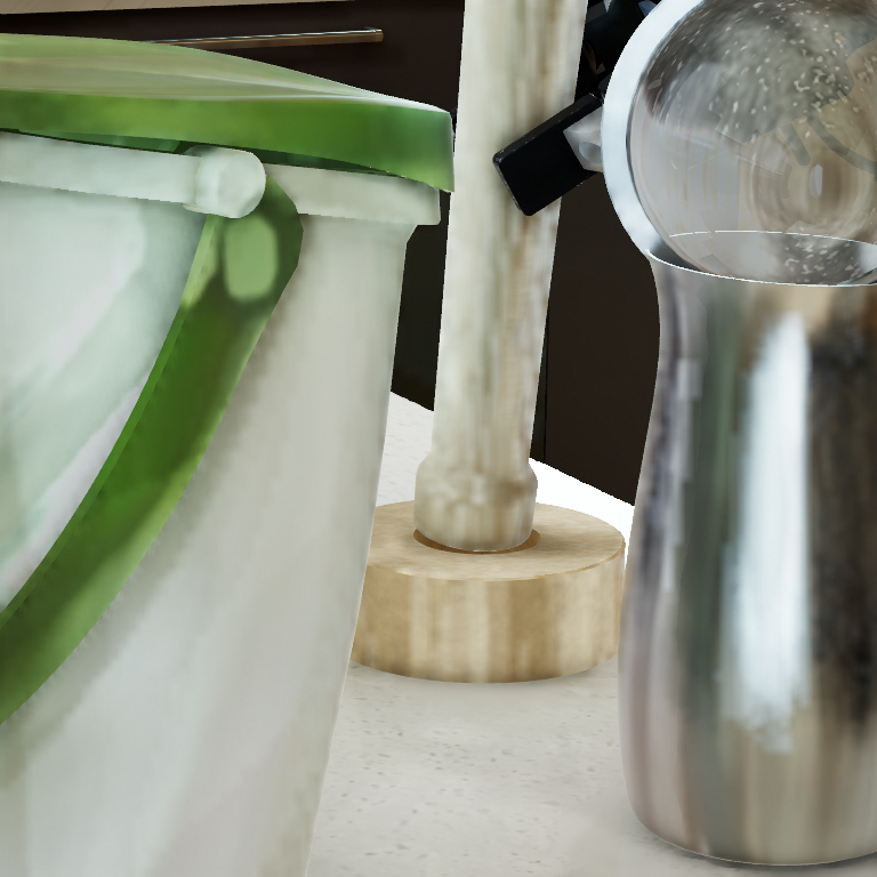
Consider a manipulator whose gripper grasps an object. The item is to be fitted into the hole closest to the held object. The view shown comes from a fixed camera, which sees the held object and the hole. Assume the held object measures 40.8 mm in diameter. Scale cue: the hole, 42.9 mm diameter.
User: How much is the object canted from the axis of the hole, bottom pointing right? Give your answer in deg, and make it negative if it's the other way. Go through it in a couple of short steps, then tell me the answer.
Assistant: Bottom at (471, 528)
50 mm back along its center line: (486, 386)
If it were straight, that would be at (474, 379)
The difference has a component of 11.7 px right
At about 3.11 px/mm, that's 11.7 / 3.11 = 3.8 mm
Its tail end leans asin(3.8 / 50) = 4° that way, so its bottom points left
=> -4
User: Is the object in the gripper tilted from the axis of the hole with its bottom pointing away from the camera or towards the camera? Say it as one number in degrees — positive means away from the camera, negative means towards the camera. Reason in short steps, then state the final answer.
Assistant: If it were straight, the object would be seen about 74° from end-on
It's seen about 67° from end-on
Its tail end leans 74 - 67 = 7° towards the camera, so its bottom points away from the camera
=> +7
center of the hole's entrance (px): (477, 535)
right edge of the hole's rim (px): (542, 537)
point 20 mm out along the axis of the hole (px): (478, 477)
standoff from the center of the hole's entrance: 2.8 mm
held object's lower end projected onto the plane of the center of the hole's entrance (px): (471, 536)
